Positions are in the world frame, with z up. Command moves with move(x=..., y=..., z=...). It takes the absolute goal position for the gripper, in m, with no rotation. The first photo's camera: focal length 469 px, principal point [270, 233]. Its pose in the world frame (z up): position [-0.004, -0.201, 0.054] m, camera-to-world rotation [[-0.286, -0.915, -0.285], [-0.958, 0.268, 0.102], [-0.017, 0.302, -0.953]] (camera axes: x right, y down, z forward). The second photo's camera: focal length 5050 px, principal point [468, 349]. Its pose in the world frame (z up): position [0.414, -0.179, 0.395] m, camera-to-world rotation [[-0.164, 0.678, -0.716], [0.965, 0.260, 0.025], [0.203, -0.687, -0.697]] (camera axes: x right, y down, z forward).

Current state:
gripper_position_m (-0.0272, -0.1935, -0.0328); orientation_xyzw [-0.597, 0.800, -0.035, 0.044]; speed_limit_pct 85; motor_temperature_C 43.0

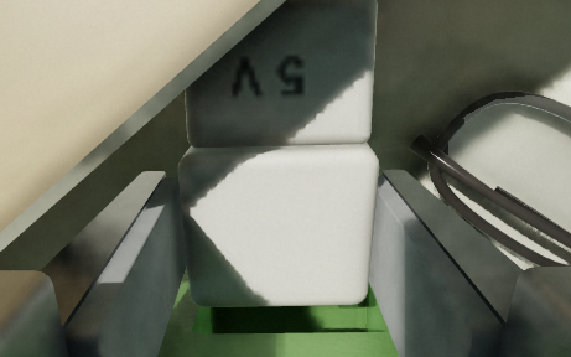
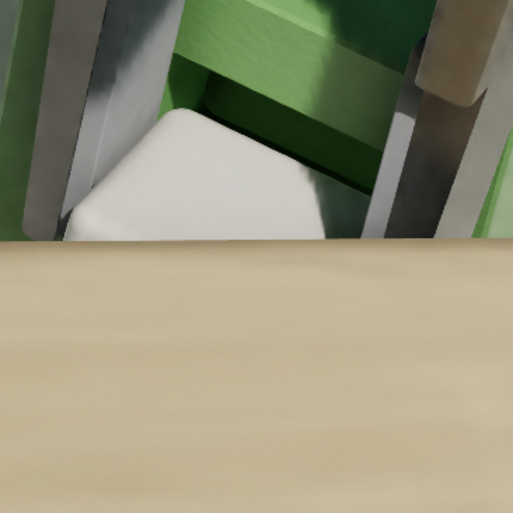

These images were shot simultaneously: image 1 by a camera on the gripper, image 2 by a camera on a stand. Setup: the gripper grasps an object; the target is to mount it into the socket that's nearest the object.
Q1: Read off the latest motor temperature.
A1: 43.0 C
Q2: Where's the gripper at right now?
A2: (-0.0272, -0.1935, -0.0328)
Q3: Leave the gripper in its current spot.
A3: move(x=-0.0272, y=-0.1935, z=-0.0328)
